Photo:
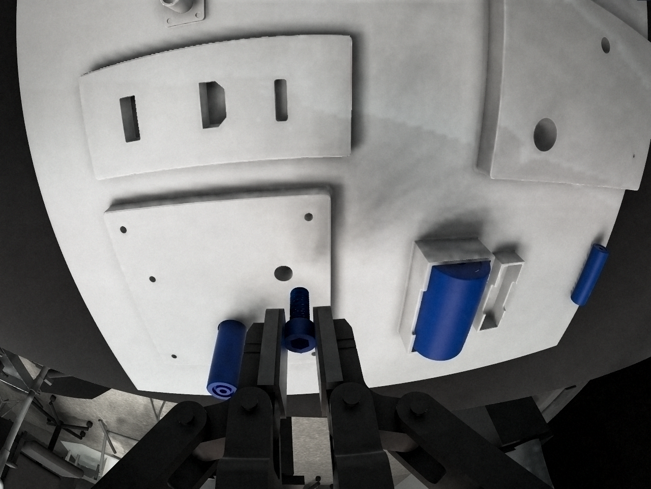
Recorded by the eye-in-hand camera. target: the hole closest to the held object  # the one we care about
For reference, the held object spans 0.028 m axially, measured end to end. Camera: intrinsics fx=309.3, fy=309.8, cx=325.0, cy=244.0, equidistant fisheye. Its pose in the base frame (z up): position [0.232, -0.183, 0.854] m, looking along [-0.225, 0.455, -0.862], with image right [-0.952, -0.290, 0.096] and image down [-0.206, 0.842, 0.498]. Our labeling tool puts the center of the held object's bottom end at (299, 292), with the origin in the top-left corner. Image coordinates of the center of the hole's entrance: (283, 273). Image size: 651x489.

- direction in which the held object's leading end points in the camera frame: [-0.07, -0.57, 0.82]
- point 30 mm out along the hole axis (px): (282, 316)
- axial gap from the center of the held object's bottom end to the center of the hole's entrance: 15.1 mm
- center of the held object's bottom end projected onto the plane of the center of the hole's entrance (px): (298, 273)
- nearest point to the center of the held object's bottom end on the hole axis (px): (283, 293)
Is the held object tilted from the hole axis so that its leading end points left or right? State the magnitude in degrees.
1° right
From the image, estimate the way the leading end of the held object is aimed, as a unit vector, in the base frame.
[0.00, -0.09, -1.00]
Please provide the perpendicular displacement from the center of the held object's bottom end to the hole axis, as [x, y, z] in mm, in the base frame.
[7.0, 1.9, 0.0]
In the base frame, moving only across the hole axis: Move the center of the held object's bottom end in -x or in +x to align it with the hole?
+x
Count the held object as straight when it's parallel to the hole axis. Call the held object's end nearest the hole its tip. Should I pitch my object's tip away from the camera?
Yes.
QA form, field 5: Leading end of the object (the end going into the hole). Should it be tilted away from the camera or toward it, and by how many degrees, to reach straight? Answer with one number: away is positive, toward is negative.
5°
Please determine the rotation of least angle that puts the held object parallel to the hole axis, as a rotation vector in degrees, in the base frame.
[5, 0, 0]
